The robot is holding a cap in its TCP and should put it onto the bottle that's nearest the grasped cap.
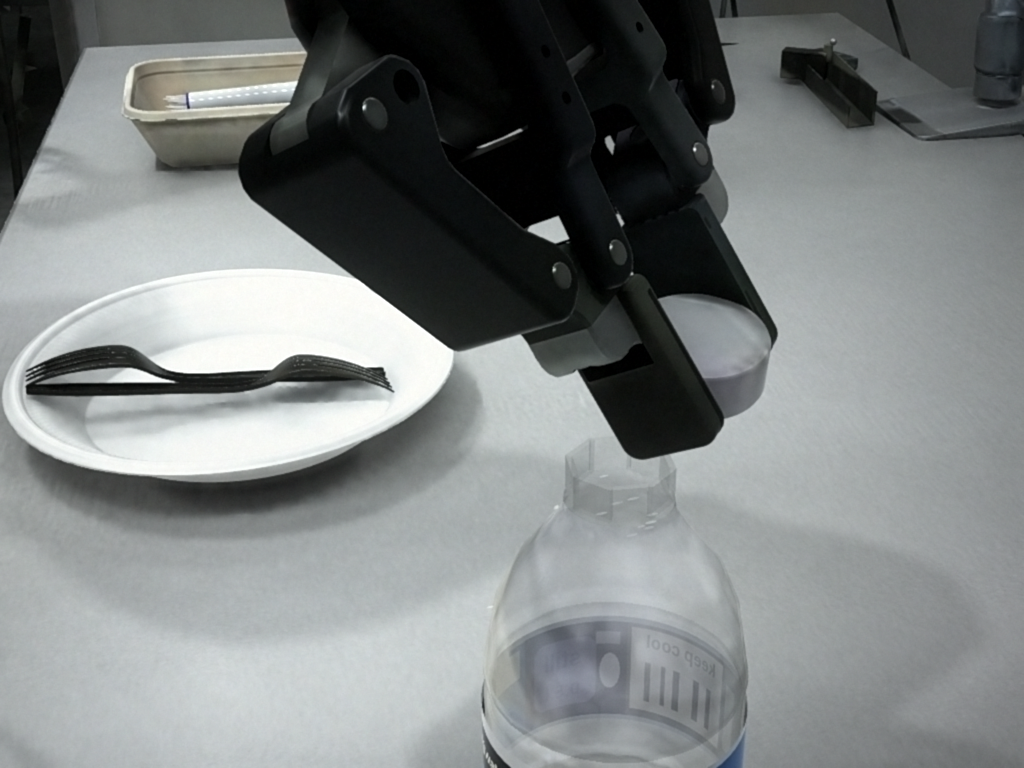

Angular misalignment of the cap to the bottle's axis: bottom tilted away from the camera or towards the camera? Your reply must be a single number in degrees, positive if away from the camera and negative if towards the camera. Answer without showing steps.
11
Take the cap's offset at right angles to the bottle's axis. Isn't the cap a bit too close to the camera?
No
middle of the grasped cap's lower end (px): (694, 378)
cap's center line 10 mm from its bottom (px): (698, 340)
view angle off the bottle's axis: 60°
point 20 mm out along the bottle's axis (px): (622, 379)
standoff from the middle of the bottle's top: 19 mm
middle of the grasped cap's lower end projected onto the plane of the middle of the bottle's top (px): (690, 457)
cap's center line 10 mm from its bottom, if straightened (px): (696, 335)
